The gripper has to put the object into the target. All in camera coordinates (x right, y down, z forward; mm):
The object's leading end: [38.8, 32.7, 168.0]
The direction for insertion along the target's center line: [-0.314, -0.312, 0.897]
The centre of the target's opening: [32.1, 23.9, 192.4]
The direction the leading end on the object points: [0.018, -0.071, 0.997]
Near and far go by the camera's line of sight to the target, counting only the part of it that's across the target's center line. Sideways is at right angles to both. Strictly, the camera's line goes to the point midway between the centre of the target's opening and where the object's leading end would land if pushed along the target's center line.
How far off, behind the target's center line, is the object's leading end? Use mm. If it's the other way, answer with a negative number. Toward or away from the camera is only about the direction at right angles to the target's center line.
-1.0
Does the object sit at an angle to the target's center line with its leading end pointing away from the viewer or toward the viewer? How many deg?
away, 24°
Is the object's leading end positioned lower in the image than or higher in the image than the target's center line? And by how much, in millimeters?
lower, 1.6 mm
